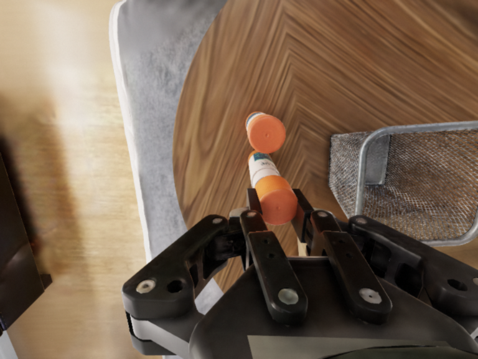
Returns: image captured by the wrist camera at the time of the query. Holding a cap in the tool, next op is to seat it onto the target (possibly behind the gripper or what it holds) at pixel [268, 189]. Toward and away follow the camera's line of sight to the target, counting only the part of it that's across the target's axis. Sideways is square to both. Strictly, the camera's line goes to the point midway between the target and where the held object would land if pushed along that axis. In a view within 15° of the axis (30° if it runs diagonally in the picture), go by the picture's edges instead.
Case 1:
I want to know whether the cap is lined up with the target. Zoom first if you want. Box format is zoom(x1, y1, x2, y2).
zoom(210, 150, 310, 250)
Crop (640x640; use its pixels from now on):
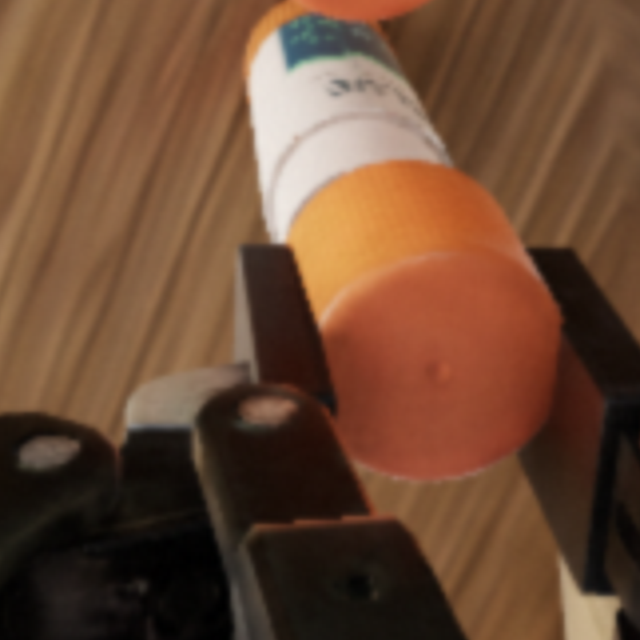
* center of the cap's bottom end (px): (397, 269)
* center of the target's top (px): (377, 254)
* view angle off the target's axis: 22 degrees
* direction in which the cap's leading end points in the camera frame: [-0.03, -0.37, 0.93]
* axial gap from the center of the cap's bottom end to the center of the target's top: 13 mm
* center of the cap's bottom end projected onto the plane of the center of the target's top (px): (384, 232)
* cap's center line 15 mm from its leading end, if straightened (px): (416, 321)
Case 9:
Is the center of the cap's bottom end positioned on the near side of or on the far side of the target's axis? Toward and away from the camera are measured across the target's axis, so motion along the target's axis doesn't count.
near side
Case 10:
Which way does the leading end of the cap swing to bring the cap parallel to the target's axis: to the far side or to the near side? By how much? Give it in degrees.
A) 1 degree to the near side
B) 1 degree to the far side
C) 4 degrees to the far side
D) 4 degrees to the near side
C
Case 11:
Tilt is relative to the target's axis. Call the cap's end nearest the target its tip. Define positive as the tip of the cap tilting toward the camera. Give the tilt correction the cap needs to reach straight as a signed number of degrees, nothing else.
-4
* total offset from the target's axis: 3 mm
